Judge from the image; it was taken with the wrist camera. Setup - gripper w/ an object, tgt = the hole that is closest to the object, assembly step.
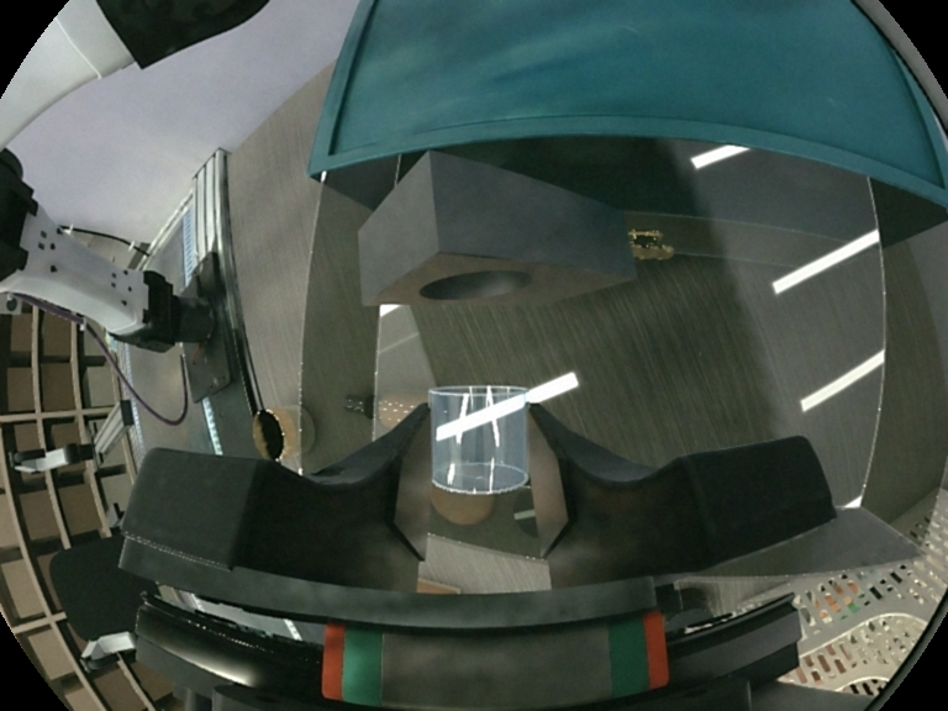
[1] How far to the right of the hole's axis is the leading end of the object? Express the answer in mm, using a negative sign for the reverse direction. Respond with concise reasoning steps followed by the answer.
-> Leading end at (479, 389), hole at (476, 287)
Gap along the axis ≈ 36.8 mm
Pushed straight in, it lands at (467, 294)
Its miss has a component of 9.9 px to the left
Scale that way ≈ 2.68 px/mm
Offset = 9.9 / 2.68 = 3.7 mm
So: -3.7

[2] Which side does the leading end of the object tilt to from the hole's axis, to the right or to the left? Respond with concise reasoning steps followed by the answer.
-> Leading end at (479, 389)
30 mm back along its center line: (479, 465)
If it were straight, that would be at (488, 465)
The difference has a component of 9.0 px to the left
At about 2.58 px/mm, that's 9.0 / 2.58 = 3.5 mm
Its back end leans asin(3.5 / 30) = 7° that way, so its leading end points to the right
So: right

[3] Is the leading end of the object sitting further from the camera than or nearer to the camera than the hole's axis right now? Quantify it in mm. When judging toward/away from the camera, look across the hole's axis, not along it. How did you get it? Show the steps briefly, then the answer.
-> Leading end at (479, 389), hole at (476, 287)
Gap along the axis ≈ 36.8 mm
Pushed straight in, it lands at (467, 294)
Its miss has a component of 6.0 px further from the camera
Scale that way ≈ 0.57 px/mm
Offset = 6.0 / 0.57 = 10.5 mm
So: further, 10.5 mm

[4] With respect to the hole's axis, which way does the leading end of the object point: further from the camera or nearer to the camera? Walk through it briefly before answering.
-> If it were straight, the object would be seen about 93° from end-on
It's seen about 94° from end-on
Its back end leans 94 - 93 = 1° further from the camera, so its leading end points nearer to the camera
So: nearer
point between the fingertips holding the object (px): (478, 400)
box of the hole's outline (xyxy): [418, 270, 534, 300]
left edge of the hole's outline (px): (419, 294)
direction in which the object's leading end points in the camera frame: [0.00, -1.00, 0.01]
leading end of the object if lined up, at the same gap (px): (489, 389)
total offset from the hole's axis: 11.1 mm
